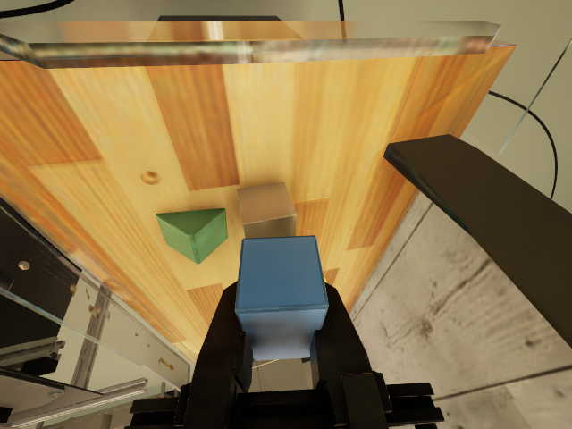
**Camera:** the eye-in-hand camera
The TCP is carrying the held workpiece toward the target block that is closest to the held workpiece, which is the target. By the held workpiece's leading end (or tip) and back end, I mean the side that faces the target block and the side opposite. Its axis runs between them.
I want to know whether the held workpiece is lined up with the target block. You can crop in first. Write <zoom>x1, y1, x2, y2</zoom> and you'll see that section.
<zoom>150, 150, 390, 390</zoom>
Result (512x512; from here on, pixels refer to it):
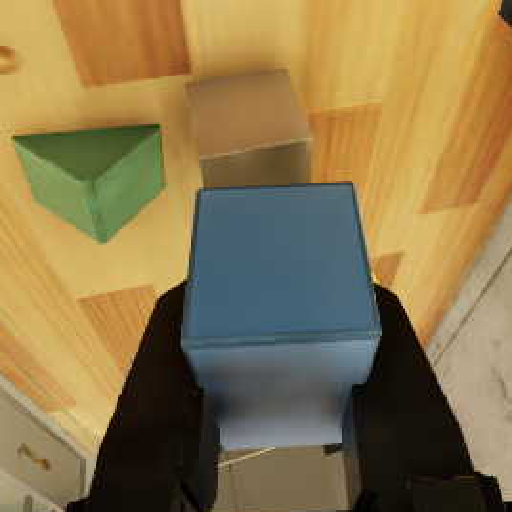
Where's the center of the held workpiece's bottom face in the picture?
(278,267)
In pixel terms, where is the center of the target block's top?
(259,186)
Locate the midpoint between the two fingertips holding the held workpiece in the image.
(280,303)
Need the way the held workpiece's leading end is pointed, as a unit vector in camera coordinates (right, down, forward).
[-0.05, -0.72, 0.69]
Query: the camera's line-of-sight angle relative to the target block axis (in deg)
53°
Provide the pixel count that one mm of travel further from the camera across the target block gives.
2.3
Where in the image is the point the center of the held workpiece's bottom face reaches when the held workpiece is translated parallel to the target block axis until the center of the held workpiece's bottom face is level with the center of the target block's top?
(254,176)
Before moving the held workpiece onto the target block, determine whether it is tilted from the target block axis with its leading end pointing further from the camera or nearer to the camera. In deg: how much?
further, 2°
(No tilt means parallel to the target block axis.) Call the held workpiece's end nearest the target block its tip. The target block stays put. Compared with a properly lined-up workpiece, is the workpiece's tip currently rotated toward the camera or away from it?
The tip is rotated 2° away from the camera.
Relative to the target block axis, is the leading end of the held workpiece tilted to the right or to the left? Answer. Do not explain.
right
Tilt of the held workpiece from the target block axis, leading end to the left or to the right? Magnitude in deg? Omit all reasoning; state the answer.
right, 11°
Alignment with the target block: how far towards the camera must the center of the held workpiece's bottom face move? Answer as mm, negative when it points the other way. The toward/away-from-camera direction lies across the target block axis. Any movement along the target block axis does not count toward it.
-4
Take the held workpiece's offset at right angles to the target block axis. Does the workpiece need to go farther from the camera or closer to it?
Farther from the camera, by 4 mm.
